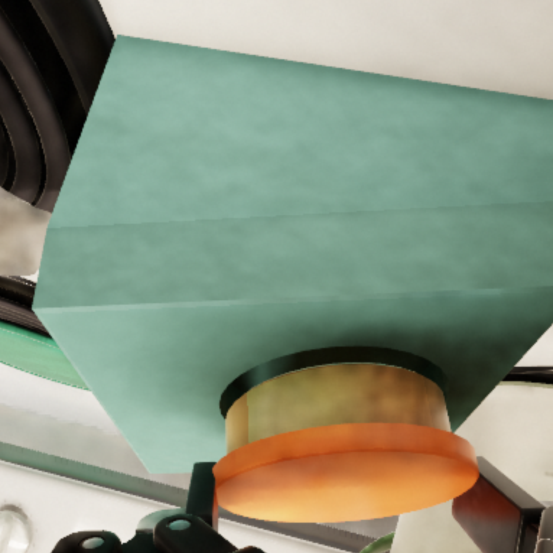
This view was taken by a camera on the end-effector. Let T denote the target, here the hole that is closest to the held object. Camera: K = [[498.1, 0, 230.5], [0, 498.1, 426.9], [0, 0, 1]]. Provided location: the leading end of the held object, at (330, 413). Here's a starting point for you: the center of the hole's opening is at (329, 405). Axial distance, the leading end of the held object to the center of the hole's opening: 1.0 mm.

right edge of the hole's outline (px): (447, 394)
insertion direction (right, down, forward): [0.00, -0.92, 0.39]
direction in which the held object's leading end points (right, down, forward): [-0.02, -0.92, 0.39]
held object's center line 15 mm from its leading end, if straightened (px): (334, 456)
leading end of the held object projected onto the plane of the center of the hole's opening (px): (330, 410)
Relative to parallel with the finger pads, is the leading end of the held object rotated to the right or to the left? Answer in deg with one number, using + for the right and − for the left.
0
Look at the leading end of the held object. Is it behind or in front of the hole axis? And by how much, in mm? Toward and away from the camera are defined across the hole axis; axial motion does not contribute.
4 mm behind
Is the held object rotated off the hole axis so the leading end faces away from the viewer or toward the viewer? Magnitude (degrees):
0°
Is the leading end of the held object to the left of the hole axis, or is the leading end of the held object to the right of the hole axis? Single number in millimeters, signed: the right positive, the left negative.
0
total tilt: 1°
